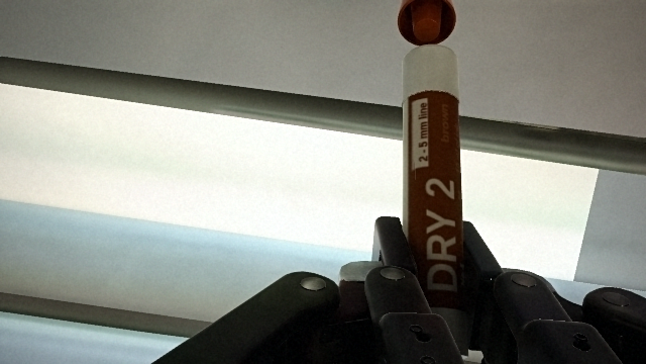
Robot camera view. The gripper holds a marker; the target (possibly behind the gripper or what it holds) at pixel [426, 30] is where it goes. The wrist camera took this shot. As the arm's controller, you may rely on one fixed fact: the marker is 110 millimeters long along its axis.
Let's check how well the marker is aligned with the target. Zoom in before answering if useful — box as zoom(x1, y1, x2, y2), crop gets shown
zoom(360, 0, 510, 150)
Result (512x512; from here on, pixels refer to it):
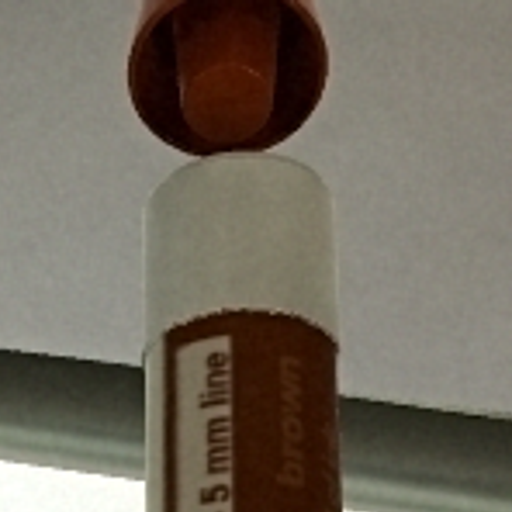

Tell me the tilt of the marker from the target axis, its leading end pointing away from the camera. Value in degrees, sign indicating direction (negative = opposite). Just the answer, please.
-21.1

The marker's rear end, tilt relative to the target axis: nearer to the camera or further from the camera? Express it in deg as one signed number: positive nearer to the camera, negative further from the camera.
-21.1

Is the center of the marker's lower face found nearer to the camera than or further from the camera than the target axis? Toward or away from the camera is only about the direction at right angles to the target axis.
further

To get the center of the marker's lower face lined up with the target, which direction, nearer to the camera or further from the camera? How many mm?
6.8 mm nearer
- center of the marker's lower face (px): (237, 204)
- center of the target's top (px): (227, 105)
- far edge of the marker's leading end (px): (238, 257)
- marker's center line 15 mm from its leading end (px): (240, 344)
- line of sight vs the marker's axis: 55.4°
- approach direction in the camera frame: [0.12, -0.73, 0.68]
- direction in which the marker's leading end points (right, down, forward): [0.05, -0.92, 0.38]
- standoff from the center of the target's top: 6.2 mm
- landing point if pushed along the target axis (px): (236, 167)
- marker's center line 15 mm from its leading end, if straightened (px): (240, 302)
